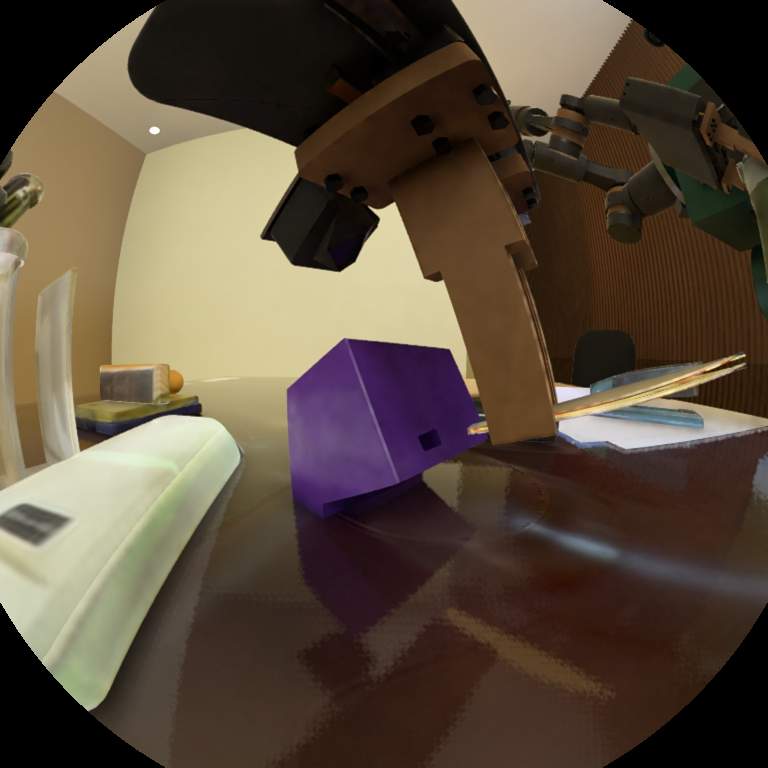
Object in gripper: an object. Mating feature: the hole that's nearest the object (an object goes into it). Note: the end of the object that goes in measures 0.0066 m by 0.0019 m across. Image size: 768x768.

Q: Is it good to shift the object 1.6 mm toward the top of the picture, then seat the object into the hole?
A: No. Swing the object's back end 12° toward the top of the picture, pivoting on its leading end. Twist it 9° clockwise, as seen from its back end. Then make that move, and slide it straight in.

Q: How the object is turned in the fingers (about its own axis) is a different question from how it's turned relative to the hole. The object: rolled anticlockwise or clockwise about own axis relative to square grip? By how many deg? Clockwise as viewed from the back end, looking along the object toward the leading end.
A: 0°
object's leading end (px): x=470, y=429
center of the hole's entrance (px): x=430, y=439
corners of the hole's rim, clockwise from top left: x=416, y=434, x=436, y=428, x=442, y=444, x=423, y=451
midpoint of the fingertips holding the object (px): x=529, y=421
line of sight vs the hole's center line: 56°
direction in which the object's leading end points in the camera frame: [-0.74, 0.23, 0.63]
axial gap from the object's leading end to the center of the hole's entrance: 12.5 mm
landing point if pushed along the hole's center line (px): x=431, y=445
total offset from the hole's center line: 1.7 mm
